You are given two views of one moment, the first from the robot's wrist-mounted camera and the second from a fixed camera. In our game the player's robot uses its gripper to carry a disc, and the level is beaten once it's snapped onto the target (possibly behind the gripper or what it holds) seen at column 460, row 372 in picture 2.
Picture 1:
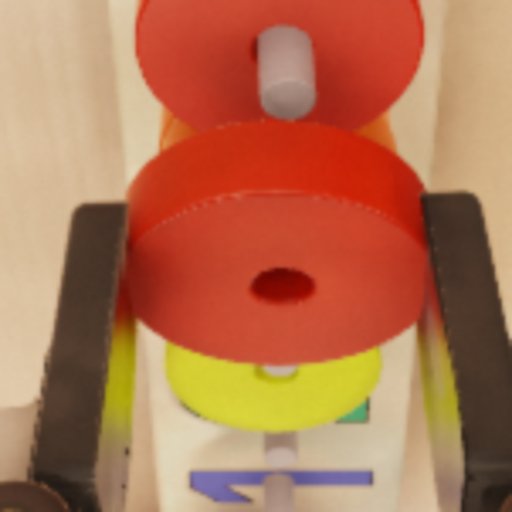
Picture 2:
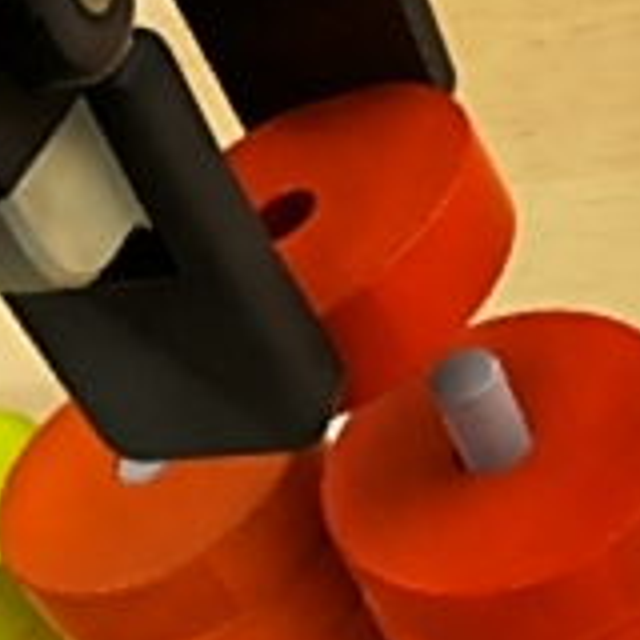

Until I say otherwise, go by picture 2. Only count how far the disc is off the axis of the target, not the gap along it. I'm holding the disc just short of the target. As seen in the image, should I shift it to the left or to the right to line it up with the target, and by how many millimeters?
To the right, 7.3 mm
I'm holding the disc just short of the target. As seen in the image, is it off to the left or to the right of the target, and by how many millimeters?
To the left, 7.3 mm
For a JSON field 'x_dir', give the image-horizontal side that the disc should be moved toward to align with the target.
right
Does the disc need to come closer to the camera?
Yes.
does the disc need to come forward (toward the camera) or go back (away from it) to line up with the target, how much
forward, 6.9 mm
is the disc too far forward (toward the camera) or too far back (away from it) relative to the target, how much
too far back, 6.9 mm
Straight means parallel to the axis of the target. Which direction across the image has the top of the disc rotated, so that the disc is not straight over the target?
Left
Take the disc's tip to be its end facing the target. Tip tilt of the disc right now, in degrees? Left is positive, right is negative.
-6°
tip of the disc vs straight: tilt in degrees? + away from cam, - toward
-5°
